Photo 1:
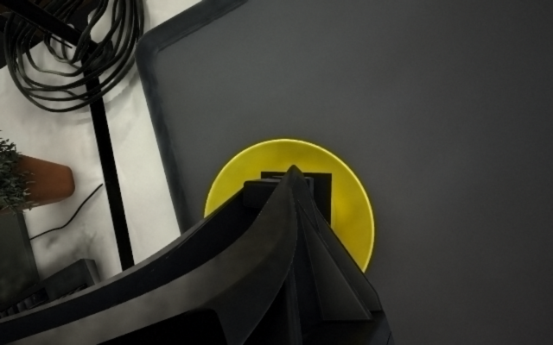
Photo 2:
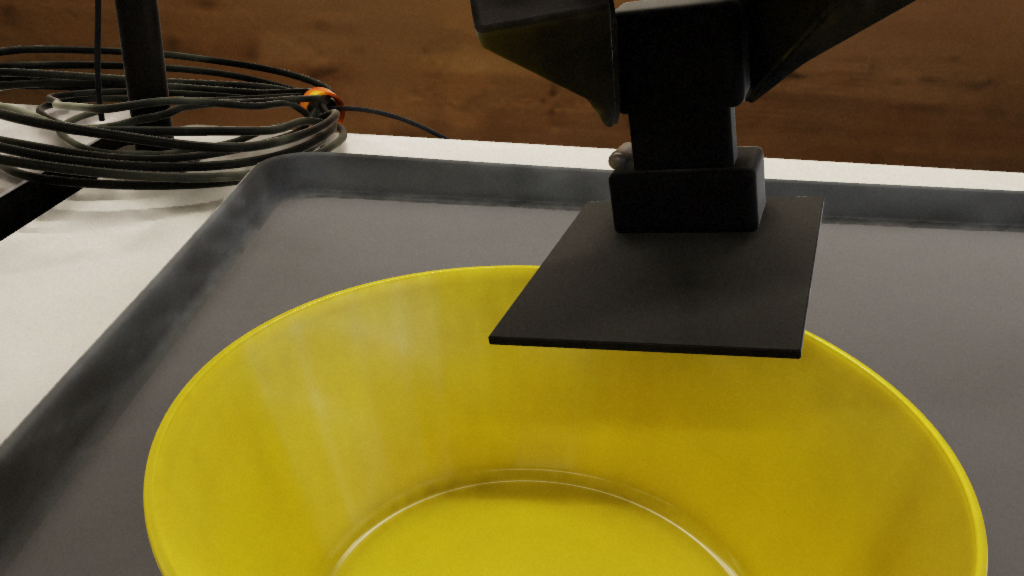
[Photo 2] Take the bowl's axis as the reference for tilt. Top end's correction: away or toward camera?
away
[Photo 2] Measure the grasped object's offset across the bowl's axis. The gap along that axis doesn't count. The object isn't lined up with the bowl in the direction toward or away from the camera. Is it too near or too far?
Too far
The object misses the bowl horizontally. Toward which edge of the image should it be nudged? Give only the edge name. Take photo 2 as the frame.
left
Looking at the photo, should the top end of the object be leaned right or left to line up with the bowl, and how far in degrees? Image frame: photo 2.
Right, 12.3°
